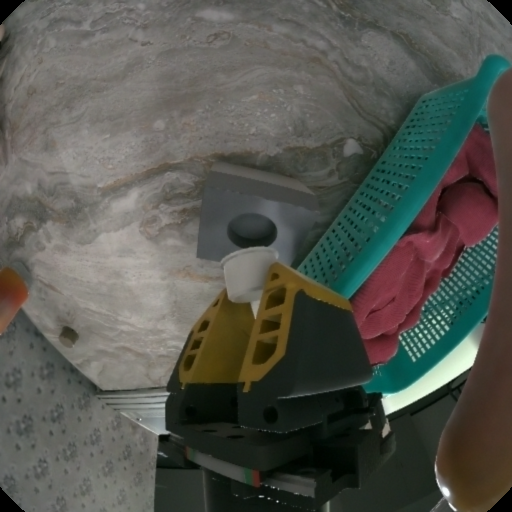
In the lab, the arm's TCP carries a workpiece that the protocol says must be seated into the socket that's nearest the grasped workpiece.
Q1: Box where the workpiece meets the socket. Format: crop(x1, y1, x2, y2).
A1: crop(140, 100, 350, 310)
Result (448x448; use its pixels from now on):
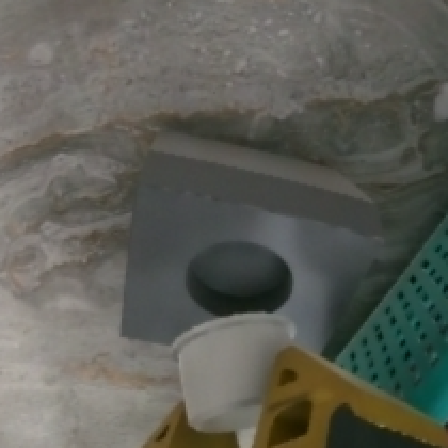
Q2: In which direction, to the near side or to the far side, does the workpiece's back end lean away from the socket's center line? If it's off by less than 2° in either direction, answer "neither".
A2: Far side
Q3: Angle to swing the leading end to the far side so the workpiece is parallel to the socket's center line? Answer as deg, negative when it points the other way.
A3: 19
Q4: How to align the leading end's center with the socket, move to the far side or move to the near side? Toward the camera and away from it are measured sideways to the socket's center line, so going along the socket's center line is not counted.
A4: Far side
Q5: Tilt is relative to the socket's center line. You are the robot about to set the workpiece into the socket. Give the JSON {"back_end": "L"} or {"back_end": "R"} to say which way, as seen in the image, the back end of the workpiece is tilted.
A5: {"back_end": "R"}
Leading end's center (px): [233, 340]
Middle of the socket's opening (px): [239, 283]
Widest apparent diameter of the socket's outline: 108 px
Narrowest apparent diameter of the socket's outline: 79 px
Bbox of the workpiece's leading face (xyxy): [170, 312, 294, 363]
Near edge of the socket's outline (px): [242, 241]
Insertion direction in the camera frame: [0.04, -0.75, 0.66]
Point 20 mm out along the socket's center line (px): [235, 328]
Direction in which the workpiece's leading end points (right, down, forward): [-0.20, -0.91, 0.36]
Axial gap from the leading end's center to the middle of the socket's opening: 39.0 mm
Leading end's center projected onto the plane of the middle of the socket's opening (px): [240, 245]
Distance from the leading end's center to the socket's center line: 16.6 mm
